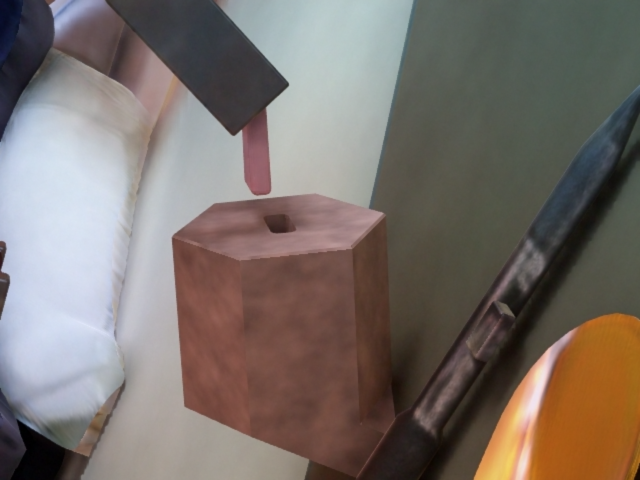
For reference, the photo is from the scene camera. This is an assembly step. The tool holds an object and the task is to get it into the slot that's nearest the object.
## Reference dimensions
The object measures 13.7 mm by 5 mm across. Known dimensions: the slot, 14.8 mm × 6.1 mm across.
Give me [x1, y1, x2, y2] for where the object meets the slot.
[190, 100, 390, 300]
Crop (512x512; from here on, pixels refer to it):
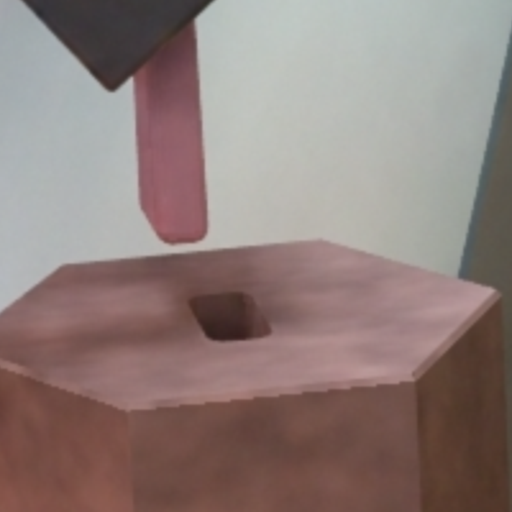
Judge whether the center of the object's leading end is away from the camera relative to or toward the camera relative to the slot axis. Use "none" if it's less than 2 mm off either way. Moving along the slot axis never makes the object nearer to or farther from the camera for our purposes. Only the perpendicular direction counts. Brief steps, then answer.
Leading end at x=174, y=229, slot at x=229, y=316
Gap along the axis ≈ 5.6 mm
Pushed straight in, it lands at x=177, y=286
Its miss has a component of 32.9 px away from the camera
Scale that way ≈ 3.19 px/mm
Offset = 32.9 / 3.19 = 10.3 mm
Answer: Away
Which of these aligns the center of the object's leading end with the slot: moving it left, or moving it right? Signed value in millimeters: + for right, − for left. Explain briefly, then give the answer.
Leading end at x=174, y=229, slot at x=229, y=316
Gap along the axis ≈ 5.6 mm
Pushed straight in, it lands at x=177, y=286
Its miss has a component of 49.9 px left
Scale that way ≈ 10.77 px/mm
Offset = 49.9 / 10.77 = 4.6 mm
Answer: 4.6
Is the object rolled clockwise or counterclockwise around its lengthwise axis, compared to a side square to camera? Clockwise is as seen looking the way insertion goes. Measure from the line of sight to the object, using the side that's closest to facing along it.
Counterclockwise
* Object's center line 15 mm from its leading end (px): x=165, y=73
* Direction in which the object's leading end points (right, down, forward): [0.04, 0.96, 0.29]
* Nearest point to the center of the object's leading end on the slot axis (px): x=226, y=258
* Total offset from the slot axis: 11.3 mm
